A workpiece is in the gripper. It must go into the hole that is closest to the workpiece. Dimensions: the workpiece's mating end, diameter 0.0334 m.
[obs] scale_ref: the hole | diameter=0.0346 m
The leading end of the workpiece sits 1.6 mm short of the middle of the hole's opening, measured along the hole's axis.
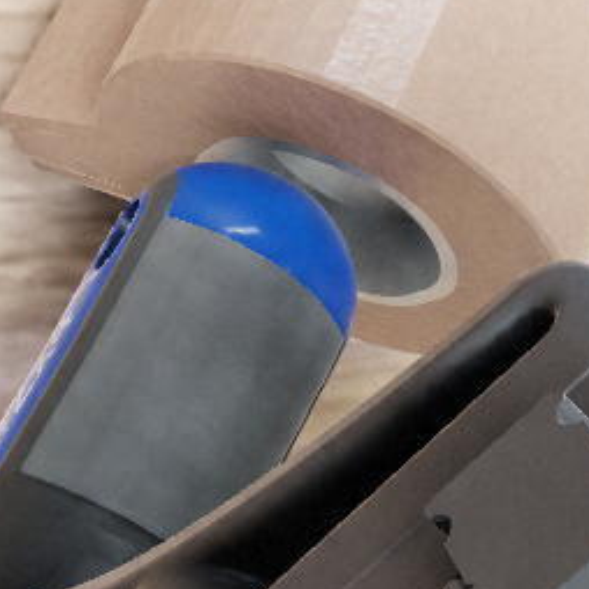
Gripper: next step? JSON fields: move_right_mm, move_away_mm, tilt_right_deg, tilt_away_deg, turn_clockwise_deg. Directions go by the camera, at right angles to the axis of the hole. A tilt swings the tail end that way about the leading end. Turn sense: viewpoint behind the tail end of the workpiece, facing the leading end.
{"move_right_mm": 7.5, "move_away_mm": 5.8, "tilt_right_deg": 2, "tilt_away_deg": 0, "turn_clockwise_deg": 0}
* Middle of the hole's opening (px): [324, 227]
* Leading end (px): [279, 195]
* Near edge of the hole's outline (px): [352, 175]
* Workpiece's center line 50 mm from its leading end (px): [105, 518]
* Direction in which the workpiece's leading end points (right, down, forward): [0.42, -0.85, 0.31]
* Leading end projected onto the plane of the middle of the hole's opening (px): [284, 185]
